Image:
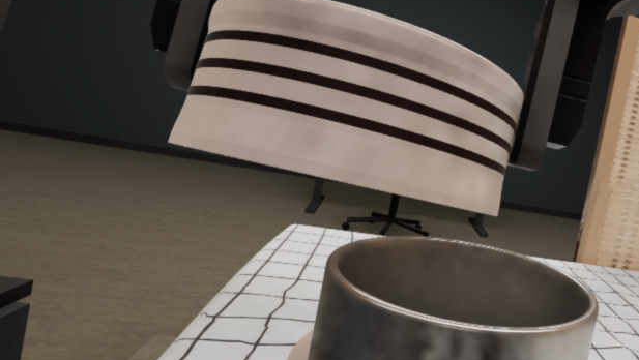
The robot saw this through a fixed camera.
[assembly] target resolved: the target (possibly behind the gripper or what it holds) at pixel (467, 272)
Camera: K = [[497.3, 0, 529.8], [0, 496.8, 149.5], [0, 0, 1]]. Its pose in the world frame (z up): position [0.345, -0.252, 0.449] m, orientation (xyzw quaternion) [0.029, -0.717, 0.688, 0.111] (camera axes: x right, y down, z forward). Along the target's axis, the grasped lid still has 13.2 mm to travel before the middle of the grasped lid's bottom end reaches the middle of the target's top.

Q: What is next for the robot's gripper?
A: Tilt the grasped lid's rear end 3 degrees left and 9 degrees closer to the camera, pivoting on its lower end. Move the grasped lid 27.2 mm right and 6.4 mm closer to the camera. Then guide it straight on.
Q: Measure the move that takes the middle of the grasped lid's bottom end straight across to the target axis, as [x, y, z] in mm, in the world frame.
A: [-27.7, 4.0, 0.0]
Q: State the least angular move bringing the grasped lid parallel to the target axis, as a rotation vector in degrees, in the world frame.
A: [-10, 2, 0]
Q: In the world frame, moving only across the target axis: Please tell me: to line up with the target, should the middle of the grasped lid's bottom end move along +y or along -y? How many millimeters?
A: 4.0 mm +y
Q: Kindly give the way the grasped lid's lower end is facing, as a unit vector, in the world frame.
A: [0.04, 0.17, -0.99]
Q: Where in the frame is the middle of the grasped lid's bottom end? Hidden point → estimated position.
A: (349, 183)
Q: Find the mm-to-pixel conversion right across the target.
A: 4.8
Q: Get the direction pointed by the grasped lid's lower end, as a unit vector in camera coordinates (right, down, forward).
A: [-0.22, 0.97, -0.14]
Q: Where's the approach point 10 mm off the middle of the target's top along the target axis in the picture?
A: (477, 225)
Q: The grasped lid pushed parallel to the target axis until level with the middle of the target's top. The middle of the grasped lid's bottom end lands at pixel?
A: (337, 244)
